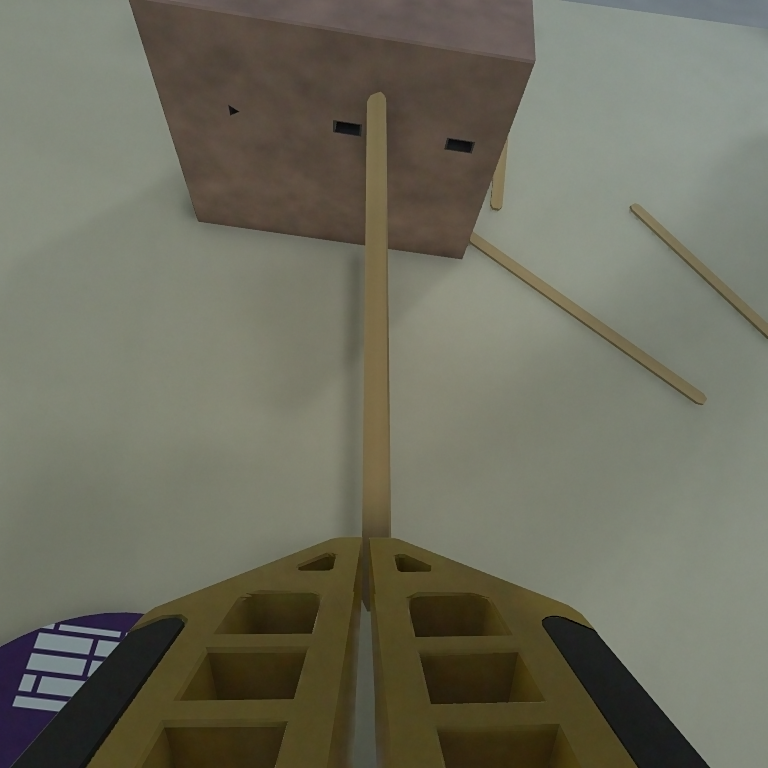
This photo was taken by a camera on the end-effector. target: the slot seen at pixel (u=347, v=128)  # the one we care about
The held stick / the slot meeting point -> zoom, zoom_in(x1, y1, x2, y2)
zoom_in(210, 0, 480, 270)
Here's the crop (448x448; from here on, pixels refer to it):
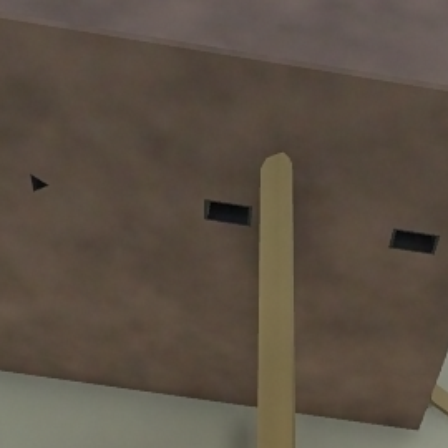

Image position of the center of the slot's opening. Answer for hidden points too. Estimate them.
(227, 213)

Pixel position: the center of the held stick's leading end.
(276, 158)

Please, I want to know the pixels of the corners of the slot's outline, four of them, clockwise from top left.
(207, 201), (248, 207), (247, 224), (207, 218)

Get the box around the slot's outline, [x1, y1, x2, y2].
[207, 201, 248, 224]

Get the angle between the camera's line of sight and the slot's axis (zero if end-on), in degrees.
39°

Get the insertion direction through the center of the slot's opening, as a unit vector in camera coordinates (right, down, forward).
[0.09, -0.90, 0.44]

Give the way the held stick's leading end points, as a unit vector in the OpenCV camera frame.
[-0.01, -0.91, 0.42]

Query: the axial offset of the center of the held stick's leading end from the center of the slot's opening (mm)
8.5 mm

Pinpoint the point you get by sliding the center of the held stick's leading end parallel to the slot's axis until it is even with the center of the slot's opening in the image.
(281, 127)

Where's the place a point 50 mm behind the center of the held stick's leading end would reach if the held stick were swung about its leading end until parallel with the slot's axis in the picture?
(243, 372)

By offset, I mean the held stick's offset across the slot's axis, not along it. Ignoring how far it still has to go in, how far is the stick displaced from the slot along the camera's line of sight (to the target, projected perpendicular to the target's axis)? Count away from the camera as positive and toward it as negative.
-20.2 mm

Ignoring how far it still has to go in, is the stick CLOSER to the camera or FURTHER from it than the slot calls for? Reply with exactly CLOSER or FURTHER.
CLOSER

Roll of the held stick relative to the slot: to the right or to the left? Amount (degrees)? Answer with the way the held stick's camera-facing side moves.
Left, 27°

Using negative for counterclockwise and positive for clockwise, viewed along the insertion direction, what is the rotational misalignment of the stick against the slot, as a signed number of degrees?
-27°
